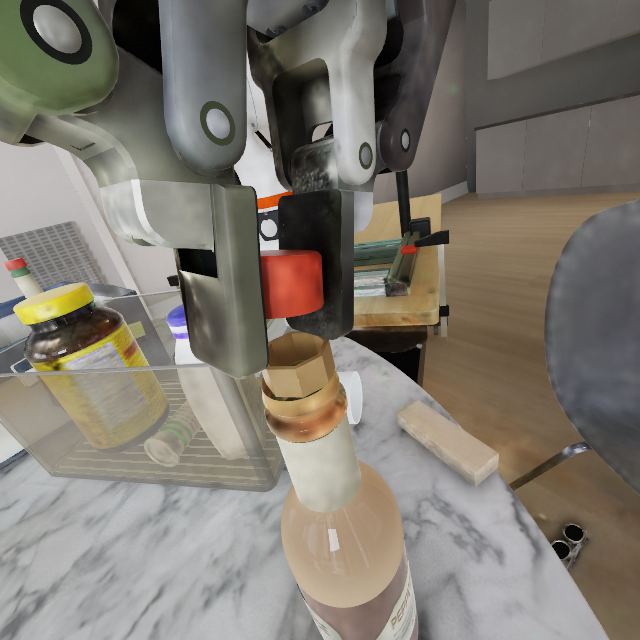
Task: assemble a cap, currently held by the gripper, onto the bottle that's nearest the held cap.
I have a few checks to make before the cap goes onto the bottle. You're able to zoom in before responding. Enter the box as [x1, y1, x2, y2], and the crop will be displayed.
[190, 250, 430, 490]
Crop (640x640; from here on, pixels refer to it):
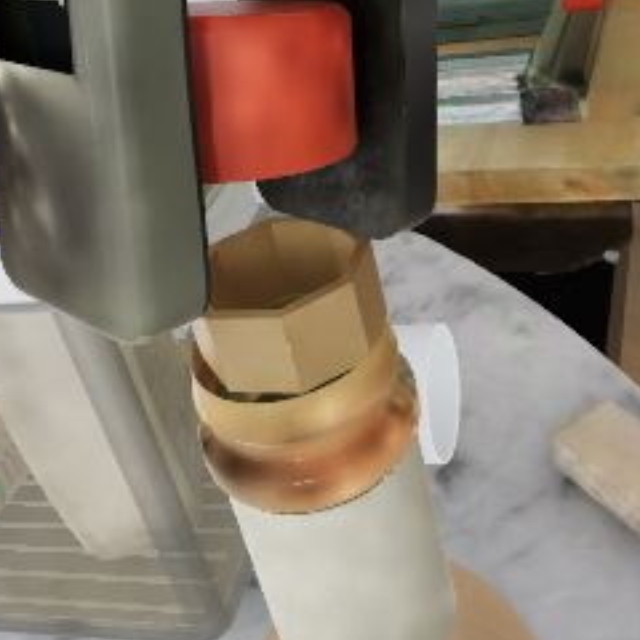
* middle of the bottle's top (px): [274, 262]
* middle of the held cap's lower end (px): [230, 148]
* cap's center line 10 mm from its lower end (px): [223, 41]
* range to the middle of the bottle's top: 9.2 cm
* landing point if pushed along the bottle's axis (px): [271, 287]
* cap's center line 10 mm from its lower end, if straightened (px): [199, 48]
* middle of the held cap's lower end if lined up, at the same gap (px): [235, 128]
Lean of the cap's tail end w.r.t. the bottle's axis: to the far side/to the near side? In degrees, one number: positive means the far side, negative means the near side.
8.9
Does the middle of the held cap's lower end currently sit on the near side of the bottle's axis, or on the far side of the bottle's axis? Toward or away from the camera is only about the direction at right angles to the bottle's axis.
near side
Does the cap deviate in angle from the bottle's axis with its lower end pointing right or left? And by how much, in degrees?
12.9° left
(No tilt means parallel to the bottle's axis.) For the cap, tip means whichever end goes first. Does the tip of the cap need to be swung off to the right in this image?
Yes.
